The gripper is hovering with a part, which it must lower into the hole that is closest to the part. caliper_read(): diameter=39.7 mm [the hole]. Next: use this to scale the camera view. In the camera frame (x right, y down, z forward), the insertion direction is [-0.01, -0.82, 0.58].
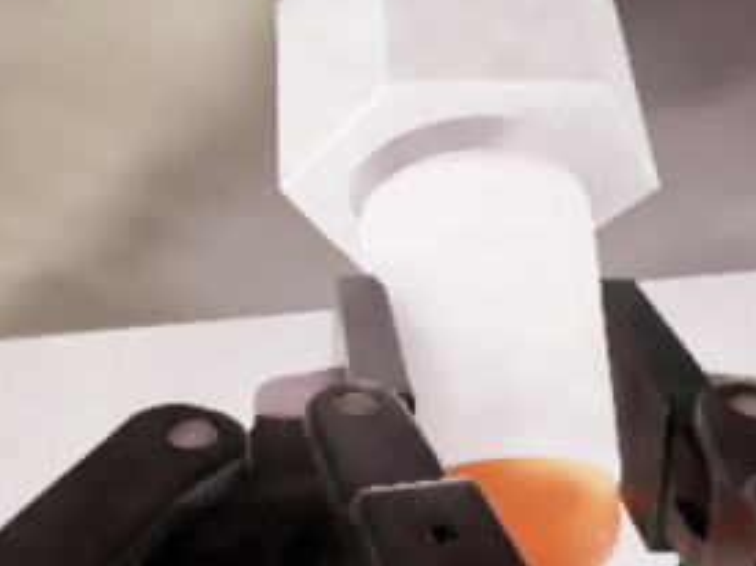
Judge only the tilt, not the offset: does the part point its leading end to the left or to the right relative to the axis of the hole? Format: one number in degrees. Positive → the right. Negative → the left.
0.3
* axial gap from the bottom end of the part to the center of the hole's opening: 7.4 mm
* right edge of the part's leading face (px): (581, 191)
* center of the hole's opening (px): (470, 190)
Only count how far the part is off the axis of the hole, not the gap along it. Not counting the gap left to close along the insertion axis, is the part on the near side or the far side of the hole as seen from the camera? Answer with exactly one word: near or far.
near
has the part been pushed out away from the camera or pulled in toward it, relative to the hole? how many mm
pulled in toward the camera, 7.0 mm
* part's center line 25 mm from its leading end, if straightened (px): (490, 350)
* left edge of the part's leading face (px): (364, 217)
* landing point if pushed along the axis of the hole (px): (466, 166)
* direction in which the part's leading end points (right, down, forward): [-0.01, -0.83, 0.56]
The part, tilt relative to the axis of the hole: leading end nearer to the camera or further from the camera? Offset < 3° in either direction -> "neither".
neither
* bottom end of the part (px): (471, 204)
